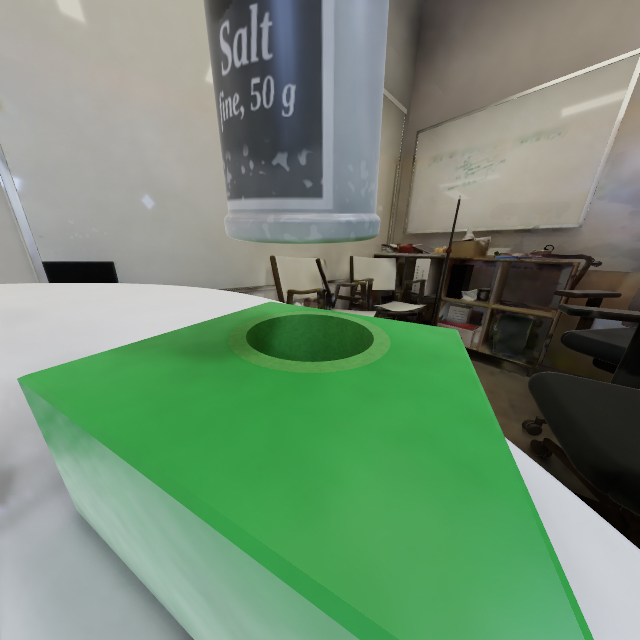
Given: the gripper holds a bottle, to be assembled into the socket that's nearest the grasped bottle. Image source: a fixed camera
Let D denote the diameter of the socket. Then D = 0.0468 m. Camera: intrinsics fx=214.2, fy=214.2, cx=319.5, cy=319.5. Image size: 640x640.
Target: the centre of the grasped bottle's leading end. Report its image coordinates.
[304, 235]

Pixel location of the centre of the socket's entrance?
[310, 331]

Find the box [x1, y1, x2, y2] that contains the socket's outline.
[245, 314, 373, 361]

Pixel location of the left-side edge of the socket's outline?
[248, 330]

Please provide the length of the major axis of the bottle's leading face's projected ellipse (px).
151 px

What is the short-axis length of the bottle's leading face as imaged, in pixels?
14 px

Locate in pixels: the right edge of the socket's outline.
[371, 332]

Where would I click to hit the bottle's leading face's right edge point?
[375, 235]

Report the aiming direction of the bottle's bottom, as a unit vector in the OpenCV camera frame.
[0.00, 0.90, 0.44]

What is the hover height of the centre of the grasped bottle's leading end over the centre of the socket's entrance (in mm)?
34 mm

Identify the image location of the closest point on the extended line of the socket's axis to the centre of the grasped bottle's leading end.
[312, 236]

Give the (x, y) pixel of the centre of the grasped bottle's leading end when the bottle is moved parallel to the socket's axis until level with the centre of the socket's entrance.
[303, 334]

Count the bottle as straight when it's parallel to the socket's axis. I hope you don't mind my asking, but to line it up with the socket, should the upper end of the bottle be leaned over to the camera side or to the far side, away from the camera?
Far side
